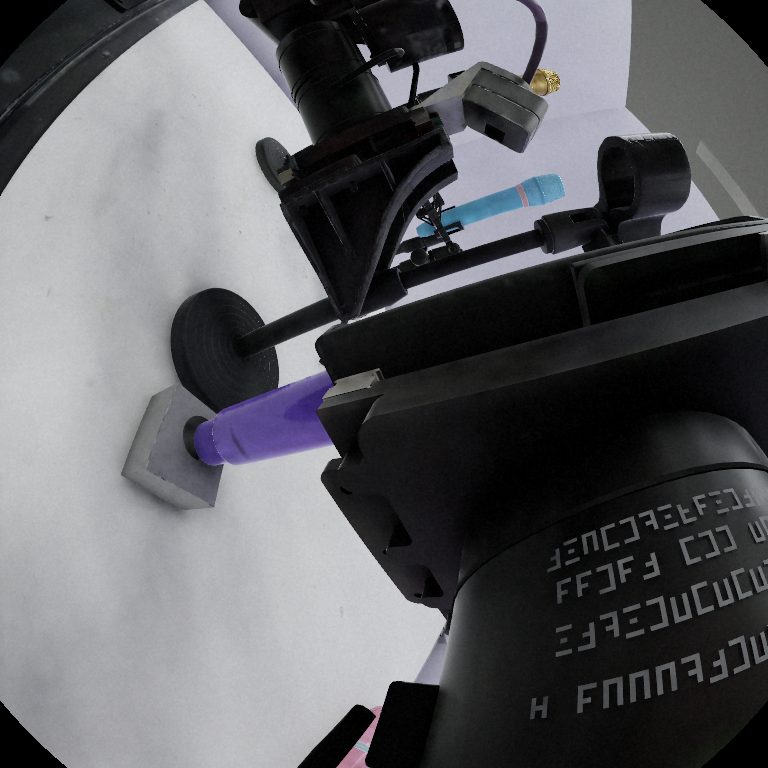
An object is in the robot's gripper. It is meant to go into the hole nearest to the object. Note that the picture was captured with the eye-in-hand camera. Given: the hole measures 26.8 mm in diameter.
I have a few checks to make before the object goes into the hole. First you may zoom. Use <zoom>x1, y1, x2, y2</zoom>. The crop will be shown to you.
<zoom>170, 350, 370, 550</zoom>
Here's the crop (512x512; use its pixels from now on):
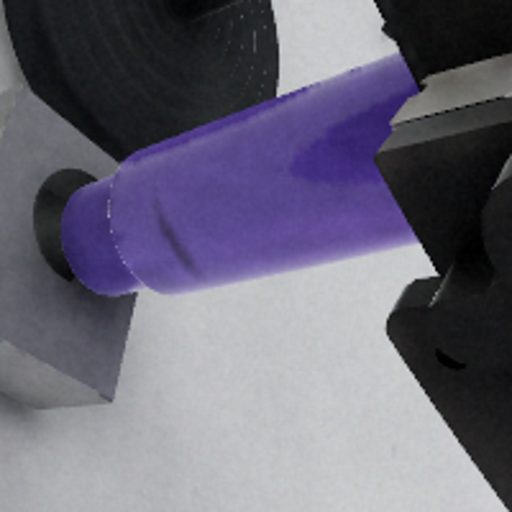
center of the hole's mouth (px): [79, 226]
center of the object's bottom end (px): [101, 240]
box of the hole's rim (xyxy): [33, 168, 123, 286]
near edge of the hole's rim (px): [36, 239]
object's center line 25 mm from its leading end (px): [177, 218]
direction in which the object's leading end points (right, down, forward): [-0.91, 0.28, 0.30]
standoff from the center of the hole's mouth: 4.3 mm
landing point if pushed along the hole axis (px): [90, 243]
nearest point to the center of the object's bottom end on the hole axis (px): [91, 223]
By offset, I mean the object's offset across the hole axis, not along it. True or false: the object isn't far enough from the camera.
False
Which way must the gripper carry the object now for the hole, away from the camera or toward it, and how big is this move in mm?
Toward the camera, 1.5 mm.
